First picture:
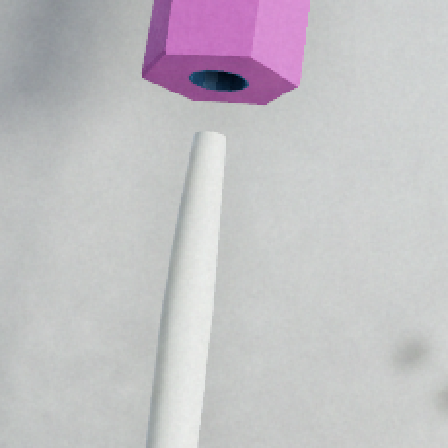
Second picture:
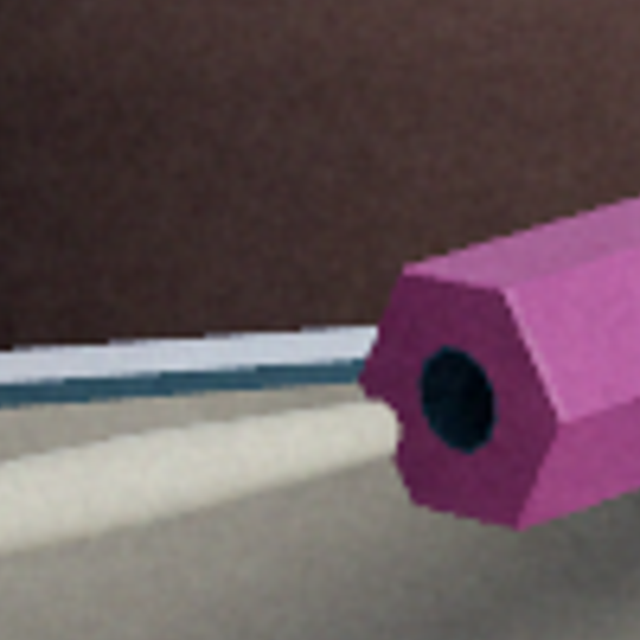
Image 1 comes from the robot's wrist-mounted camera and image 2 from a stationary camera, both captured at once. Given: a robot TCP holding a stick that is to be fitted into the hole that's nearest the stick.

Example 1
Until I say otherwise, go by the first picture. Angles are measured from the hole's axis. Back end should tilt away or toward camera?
away
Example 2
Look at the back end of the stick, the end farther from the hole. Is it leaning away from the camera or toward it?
Toward it
